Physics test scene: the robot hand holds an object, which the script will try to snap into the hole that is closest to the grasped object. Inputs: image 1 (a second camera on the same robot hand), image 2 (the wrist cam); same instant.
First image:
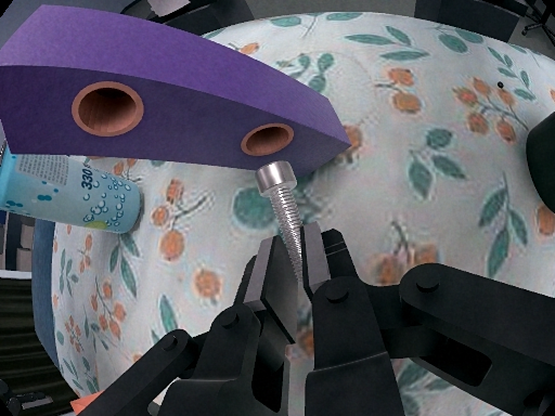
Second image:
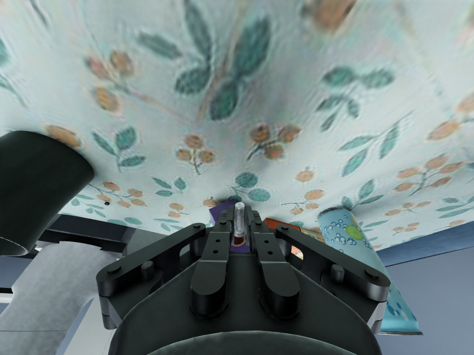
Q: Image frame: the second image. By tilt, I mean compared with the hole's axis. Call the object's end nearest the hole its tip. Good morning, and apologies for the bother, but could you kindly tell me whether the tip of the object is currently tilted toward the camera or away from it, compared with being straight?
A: Toward
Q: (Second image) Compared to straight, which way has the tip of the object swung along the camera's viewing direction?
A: Toward the camera
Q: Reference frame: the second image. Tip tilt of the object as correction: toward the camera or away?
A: As correction, the tip should be tilted 4° away from the camera.
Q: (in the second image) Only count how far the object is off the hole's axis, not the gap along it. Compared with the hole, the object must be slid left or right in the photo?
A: Left
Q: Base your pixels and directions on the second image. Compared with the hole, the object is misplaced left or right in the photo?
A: Right
